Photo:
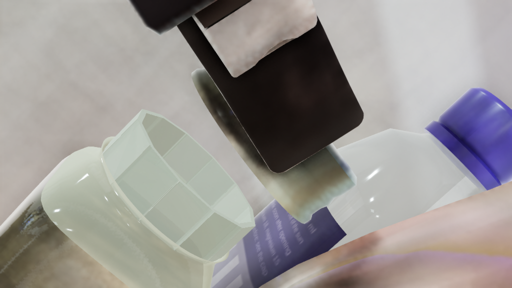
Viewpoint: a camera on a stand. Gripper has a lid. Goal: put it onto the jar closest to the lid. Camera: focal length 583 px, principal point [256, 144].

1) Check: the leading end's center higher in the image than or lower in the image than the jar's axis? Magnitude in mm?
5 mm lower
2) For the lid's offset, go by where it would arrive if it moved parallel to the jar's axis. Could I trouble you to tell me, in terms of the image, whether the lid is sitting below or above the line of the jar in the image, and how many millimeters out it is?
Below, 5 mm
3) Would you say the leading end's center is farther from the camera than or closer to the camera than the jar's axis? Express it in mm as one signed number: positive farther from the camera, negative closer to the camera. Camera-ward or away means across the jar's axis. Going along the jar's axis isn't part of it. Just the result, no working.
2
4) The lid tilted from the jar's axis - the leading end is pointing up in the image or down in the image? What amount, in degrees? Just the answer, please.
7.5° up
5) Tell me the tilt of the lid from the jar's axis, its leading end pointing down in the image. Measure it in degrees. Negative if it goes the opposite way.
-7.5
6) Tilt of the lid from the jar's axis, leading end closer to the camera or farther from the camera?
Closer
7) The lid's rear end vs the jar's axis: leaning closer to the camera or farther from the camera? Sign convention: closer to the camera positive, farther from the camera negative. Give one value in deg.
-1.8
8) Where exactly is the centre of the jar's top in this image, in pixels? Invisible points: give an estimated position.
[198, 167]
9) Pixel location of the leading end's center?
[249, 147]
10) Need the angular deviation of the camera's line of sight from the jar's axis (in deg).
75.7
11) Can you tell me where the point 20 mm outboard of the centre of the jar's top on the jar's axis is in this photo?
[257, 109]
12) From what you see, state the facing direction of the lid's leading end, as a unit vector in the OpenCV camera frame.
[-0.80, 0.59, 0.12]
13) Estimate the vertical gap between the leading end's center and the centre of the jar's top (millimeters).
12
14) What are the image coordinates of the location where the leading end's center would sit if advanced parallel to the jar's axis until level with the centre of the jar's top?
[214, 181]
